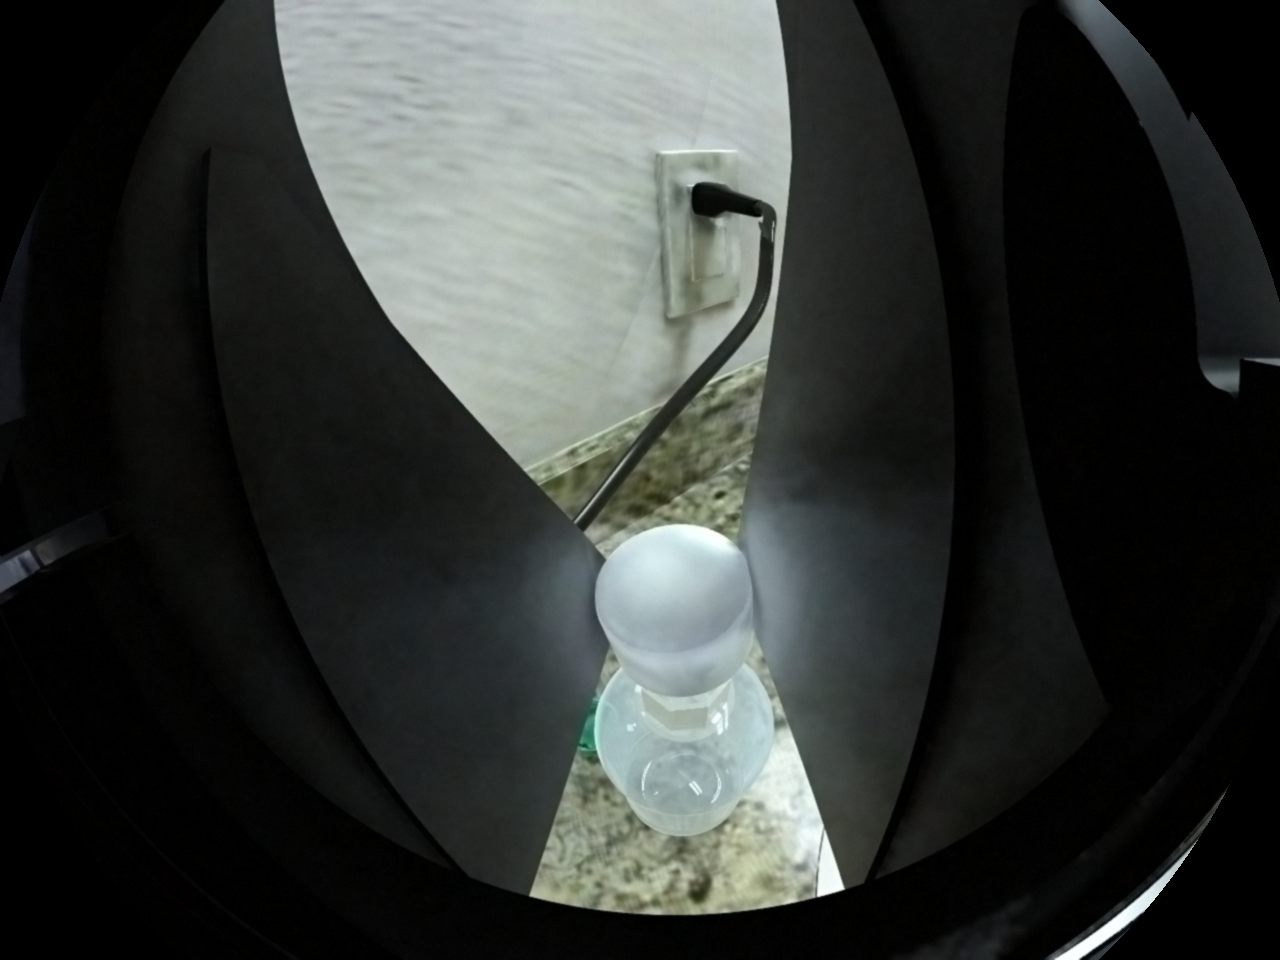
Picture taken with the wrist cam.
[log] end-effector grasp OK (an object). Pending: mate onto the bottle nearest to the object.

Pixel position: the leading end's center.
(683, 632)
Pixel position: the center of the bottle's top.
(684, 668)
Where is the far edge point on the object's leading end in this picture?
(682, 576)
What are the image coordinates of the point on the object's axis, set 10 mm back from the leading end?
(677, 607)
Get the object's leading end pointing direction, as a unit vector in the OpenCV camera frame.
[0.19, 0.74, 0.65]
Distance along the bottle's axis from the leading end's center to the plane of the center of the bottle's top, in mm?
21 mm
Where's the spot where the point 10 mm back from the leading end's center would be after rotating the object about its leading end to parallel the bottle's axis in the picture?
(682, 606)
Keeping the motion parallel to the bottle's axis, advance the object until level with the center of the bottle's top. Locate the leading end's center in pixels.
(683, 674)
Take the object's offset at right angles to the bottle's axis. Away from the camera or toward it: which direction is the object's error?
Toward the camera.
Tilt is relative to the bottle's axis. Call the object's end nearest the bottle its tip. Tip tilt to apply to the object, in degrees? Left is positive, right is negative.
+6.1°
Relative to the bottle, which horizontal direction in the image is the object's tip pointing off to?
Right
